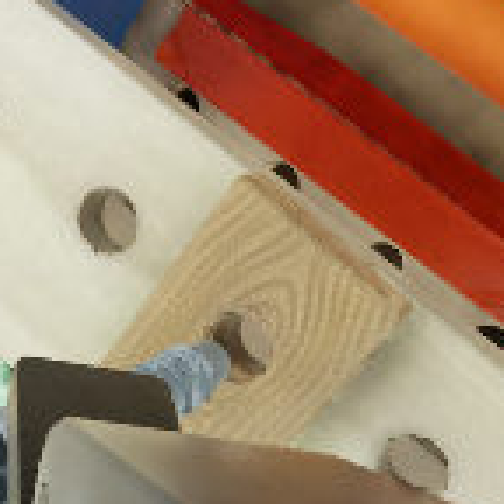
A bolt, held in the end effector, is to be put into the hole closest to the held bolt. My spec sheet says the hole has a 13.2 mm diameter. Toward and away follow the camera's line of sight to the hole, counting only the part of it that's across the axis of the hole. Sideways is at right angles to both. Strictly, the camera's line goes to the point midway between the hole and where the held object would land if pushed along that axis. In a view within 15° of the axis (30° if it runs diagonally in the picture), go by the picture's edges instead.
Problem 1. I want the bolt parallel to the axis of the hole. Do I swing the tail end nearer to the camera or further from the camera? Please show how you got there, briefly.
Leading end at [212, 361]
10 mm back along its center line: [181, 378]
If it were straight, that would be at [188, 373]
The difference has a component of 9.2 px further from the camera
At about 5.18 px/mm, that's 9.2 / 5.18 = 1.8 mm
Its tail end leans asin(1.8 / 10) = 10° that way, so its leading end points nearer to the camera
Answer: Nearer

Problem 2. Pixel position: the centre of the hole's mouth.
[237, 347]

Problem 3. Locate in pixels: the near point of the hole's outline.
[265, 332]

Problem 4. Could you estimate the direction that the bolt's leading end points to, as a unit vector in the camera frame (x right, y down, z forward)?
[0.53, -0.32, 0.78]

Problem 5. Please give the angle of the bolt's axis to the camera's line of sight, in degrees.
37°

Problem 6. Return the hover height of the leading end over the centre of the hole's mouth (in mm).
15.5 mm

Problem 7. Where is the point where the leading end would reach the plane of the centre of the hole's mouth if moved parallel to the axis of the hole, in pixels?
[244, 344]

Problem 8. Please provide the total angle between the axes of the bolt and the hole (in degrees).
10°
